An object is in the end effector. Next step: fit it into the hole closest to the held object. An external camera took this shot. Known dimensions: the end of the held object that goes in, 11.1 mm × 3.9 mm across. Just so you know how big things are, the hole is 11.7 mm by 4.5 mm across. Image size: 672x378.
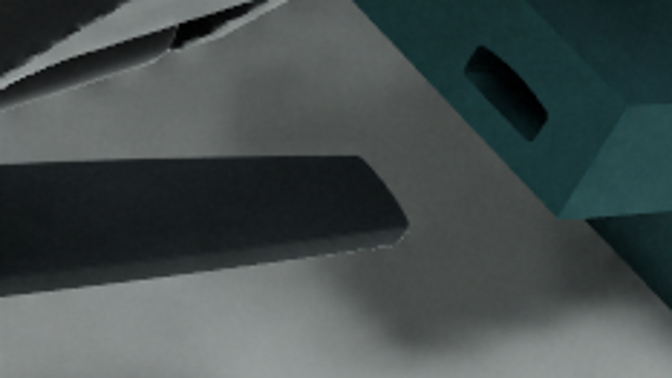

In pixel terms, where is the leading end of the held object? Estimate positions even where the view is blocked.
x=384, y=198

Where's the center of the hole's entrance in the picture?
x=506, y=91

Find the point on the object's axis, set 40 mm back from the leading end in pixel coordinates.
x=64, y=220

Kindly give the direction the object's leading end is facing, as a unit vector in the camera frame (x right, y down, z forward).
[0.59, 0.00, 0.81]

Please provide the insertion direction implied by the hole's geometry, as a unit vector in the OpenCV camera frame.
[0.59, 0.00, 0.81]

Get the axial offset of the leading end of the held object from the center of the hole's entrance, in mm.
20.0 mm

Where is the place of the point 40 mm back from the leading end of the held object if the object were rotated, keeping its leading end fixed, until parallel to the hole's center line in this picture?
x=65, y=221

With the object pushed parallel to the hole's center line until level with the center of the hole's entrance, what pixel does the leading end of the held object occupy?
x=519, y=188

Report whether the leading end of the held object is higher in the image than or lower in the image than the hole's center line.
lower

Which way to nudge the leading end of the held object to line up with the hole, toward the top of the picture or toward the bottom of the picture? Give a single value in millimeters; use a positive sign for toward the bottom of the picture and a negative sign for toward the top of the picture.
-9.9

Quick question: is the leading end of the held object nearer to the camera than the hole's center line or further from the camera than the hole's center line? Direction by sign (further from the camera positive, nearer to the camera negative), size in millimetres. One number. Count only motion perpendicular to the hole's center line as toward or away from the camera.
-1.0

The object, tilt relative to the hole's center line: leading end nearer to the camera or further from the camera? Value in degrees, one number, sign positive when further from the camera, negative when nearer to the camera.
0

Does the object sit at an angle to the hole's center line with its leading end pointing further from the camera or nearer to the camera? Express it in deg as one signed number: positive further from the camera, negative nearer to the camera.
0

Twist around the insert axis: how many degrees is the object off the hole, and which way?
6°, clockwise

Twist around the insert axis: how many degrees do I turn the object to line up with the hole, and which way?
6°, counterclockwise

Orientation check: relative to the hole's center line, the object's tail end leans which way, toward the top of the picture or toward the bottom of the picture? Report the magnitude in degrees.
0°
